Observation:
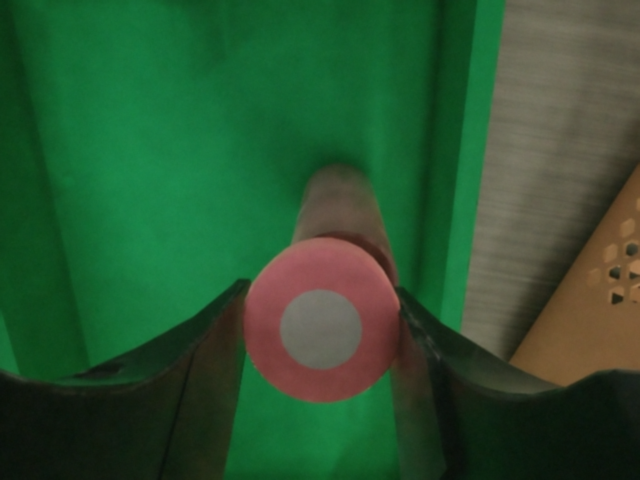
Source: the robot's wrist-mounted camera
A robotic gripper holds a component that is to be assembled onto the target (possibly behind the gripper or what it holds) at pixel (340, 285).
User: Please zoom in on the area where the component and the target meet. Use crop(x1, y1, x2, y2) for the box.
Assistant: crop(220, 190, 470, 440)
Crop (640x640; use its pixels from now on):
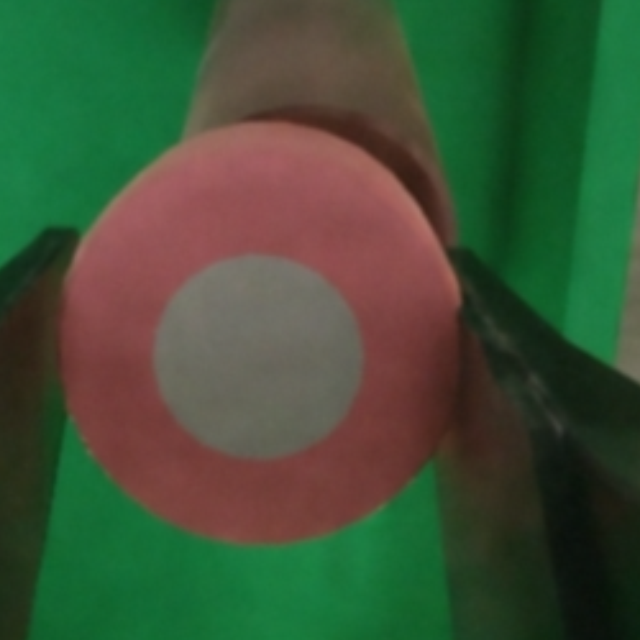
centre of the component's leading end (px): (266, 297)
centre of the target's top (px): (308, 244)
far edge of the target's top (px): (305, 372)
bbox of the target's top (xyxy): [159, 104, 458, 371]
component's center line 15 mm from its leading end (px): (261, 330)
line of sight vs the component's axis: 15°
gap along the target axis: 16.0 mm
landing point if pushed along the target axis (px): (269, 239)
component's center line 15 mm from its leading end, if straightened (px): (262, 363)

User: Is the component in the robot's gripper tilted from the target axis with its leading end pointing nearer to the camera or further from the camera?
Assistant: further

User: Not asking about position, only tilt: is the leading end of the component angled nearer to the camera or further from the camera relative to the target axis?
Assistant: further

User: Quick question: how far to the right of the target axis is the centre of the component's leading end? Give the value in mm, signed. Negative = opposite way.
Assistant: -5.5

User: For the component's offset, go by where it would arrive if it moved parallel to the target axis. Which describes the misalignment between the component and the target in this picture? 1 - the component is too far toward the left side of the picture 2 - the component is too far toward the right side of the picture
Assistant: 1

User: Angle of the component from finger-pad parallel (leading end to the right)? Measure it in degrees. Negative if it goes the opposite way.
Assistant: 0

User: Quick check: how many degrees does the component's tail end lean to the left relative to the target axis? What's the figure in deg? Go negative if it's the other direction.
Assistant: 1

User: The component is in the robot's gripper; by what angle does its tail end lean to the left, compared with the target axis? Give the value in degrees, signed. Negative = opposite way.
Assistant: 1
